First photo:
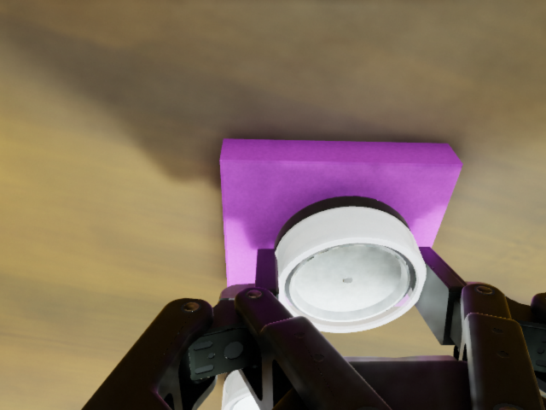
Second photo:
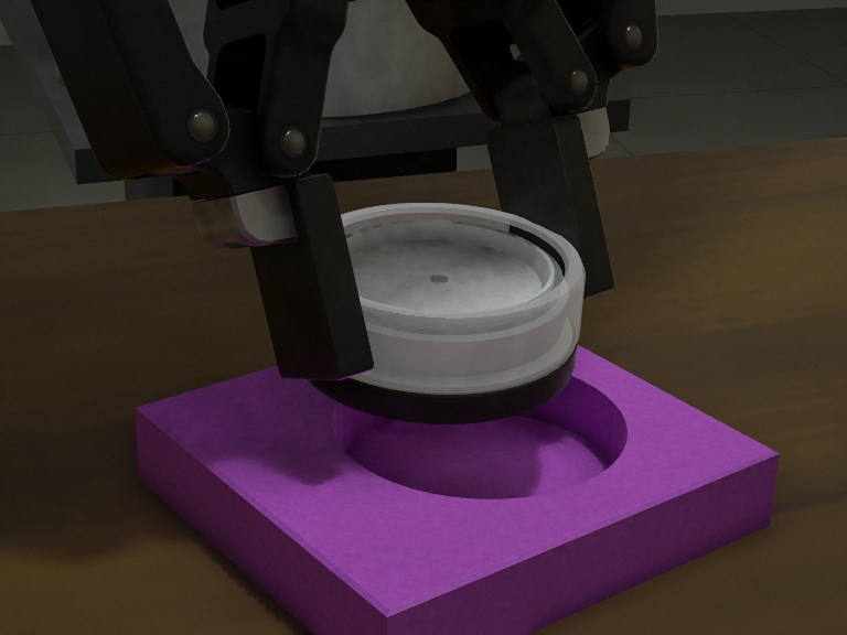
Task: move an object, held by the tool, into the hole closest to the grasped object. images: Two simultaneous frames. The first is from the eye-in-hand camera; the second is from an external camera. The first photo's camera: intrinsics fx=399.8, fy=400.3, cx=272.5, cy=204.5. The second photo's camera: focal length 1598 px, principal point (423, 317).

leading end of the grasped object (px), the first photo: (341, 247)
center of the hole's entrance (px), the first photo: (342, 247)
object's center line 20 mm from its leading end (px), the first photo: (348, 284)
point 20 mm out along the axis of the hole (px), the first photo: (349, 280)
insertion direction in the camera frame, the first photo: [-0.01, -0.62, 0.79]
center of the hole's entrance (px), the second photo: (479, 422)
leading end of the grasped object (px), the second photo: (434, 357)
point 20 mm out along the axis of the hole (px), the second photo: (483, 335)
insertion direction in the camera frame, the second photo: [-0.02, 0.91, 0.42]
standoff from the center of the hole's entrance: 11.5 mm
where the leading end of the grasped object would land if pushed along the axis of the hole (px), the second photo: (432, 406)
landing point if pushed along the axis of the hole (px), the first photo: (337, 229)
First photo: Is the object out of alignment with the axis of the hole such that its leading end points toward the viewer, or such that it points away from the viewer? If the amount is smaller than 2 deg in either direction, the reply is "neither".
neither
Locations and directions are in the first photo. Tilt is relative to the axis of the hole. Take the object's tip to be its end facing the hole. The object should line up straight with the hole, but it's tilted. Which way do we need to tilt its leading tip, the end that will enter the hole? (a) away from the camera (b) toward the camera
a
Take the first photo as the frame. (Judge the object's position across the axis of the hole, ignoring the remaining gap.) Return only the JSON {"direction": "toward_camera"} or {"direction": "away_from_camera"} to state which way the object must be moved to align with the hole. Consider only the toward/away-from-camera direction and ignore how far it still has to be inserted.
{"direction": "away_from_camera"}
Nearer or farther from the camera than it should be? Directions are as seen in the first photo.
nearer
